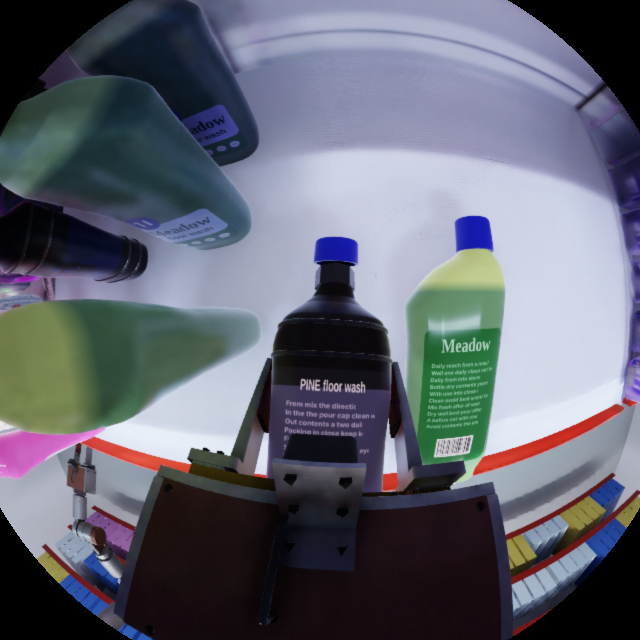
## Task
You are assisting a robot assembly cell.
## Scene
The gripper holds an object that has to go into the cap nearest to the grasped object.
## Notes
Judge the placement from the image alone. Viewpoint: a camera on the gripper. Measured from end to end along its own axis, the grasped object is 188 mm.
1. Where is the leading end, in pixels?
(335, 272)

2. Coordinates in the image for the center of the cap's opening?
(335, 263)

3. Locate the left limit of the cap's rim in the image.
(316, 263)

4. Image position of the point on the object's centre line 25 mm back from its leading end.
(333, 305)

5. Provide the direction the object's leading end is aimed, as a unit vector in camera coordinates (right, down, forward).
[0.06, -0.95, 0.32]

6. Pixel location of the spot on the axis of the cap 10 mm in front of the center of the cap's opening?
(335, 277)

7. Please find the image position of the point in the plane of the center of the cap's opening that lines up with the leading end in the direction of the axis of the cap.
(335, 262)

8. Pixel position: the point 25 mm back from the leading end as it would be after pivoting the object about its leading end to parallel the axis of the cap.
(333, 307)

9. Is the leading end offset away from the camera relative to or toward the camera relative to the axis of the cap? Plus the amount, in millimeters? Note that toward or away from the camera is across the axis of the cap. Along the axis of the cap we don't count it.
Unclear from this view: somewhere between 20.0 mm toward and 1.0 mm away. I'd look again from closer, or from another side.

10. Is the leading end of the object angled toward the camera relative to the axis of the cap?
no

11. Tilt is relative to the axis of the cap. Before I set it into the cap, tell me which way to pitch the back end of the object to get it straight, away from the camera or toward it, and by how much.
Away from the camera by 23°

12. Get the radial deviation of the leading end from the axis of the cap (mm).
5.2
